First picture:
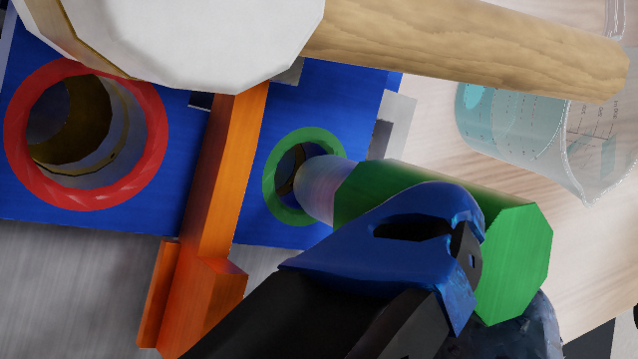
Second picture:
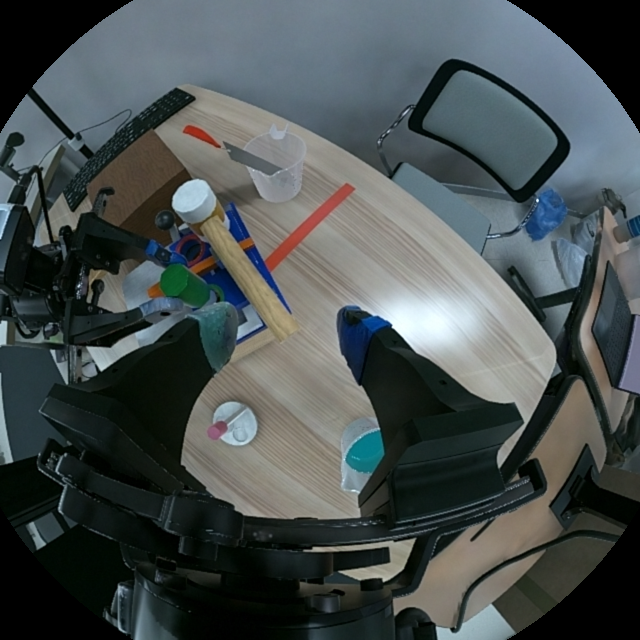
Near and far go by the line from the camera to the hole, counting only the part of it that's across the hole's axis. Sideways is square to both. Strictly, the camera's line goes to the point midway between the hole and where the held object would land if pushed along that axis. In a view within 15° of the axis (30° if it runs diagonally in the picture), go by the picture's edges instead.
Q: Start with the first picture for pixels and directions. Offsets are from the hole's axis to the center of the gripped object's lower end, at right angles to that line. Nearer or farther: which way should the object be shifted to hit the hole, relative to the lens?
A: Nearer
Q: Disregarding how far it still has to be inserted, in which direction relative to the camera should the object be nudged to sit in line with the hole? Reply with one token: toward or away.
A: toward
